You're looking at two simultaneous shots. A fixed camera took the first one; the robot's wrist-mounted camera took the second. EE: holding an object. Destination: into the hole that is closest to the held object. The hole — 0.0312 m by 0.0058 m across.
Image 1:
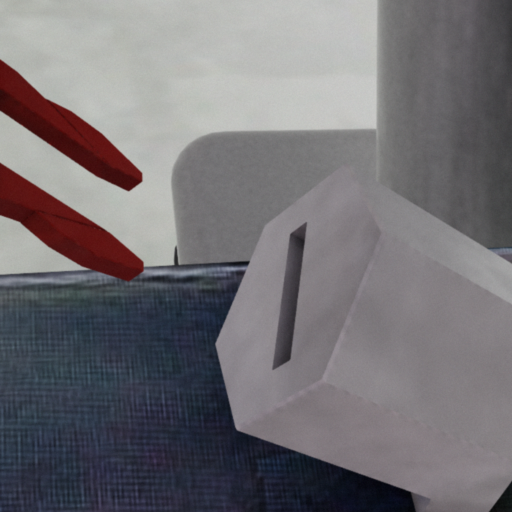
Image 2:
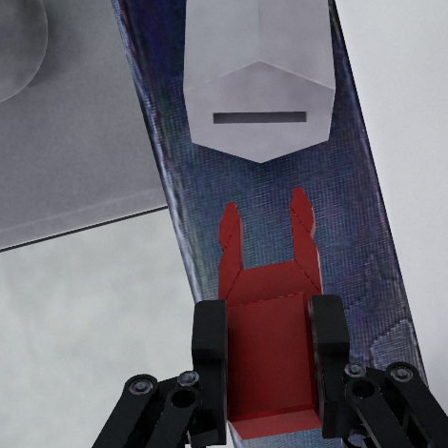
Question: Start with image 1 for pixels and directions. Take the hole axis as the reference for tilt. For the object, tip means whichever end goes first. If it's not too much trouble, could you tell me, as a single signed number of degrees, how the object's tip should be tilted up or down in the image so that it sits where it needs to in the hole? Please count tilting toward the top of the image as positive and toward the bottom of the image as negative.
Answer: +7.8°
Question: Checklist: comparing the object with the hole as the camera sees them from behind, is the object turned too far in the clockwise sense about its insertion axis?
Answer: No
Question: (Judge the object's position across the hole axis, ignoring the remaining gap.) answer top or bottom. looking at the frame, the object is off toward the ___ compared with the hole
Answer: bottom
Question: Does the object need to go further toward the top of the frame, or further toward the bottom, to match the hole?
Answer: Further toward the top
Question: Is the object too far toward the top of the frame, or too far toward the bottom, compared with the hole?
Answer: Too far toward the bottom
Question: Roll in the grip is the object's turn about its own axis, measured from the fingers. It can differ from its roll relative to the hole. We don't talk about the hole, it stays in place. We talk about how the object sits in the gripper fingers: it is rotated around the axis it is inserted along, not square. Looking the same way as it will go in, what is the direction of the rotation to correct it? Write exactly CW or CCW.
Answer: CW
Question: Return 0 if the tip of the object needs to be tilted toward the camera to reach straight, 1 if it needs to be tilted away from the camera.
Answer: 0
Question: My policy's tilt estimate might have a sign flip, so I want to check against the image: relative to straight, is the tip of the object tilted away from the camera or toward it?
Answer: The tip is tilted away from the camera.
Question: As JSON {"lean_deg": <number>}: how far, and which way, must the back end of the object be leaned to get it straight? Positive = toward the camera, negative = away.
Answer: {"lean_deg": -11.8}
